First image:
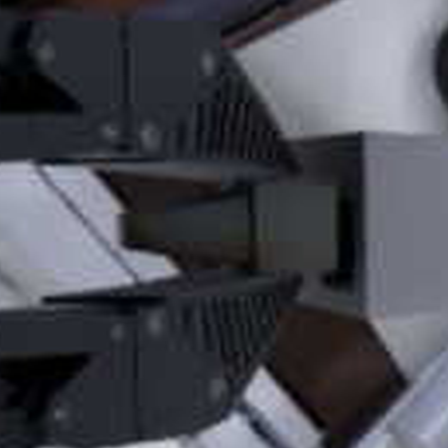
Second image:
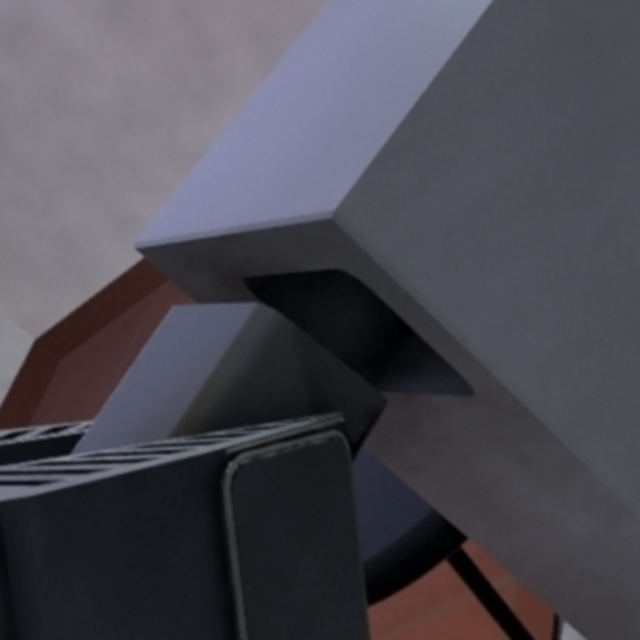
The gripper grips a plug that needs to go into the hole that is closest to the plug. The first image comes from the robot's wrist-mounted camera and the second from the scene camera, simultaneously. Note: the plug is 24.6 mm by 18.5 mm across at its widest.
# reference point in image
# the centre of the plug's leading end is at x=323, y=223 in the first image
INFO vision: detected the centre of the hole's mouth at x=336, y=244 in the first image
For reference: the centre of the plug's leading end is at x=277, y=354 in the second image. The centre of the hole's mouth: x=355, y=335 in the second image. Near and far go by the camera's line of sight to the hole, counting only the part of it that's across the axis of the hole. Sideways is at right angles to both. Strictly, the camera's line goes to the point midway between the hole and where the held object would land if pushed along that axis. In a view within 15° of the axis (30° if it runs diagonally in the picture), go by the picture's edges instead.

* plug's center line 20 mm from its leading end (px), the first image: x=248, y=226
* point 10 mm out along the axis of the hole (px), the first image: x=302, y=246
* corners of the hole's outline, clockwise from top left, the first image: x=319, y=198, x=353, y=199, x=354, y=294, x=321, y=286
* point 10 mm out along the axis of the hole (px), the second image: x=302, y=409
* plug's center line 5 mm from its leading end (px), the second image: x=253, y=392
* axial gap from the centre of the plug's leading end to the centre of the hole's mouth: 5.3 mm
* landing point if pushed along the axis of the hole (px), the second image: x=306, y=316
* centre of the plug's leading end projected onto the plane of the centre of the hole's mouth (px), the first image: x=341, y=223
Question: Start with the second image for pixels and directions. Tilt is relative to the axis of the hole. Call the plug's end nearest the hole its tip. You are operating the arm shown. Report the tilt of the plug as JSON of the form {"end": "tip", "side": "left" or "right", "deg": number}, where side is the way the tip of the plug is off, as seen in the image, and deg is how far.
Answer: {"end": "tip", "side": "left", "deg": 4}
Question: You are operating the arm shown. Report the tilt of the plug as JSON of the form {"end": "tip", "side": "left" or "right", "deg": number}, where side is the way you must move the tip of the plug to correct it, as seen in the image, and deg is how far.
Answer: {"end": "tip", "side": "right", "deg": 4}
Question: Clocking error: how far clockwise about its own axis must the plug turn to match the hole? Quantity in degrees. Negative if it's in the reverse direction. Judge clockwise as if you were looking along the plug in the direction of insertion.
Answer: -2
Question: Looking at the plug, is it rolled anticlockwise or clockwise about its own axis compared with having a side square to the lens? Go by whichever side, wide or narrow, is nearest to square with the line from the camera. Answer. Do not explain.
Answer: clockwise
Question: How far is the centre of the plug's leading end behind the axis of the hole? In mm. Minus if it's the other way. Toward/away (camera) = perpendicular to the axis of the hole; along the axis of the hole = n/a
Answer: 4.7
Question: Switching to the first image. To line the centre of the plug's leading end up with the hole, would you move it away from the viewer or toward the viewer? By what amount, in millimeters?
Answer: away, 3.8 mm
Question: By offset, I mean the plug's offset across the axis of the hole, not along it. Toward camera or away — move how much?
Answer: 3.8 mm away from the camera.
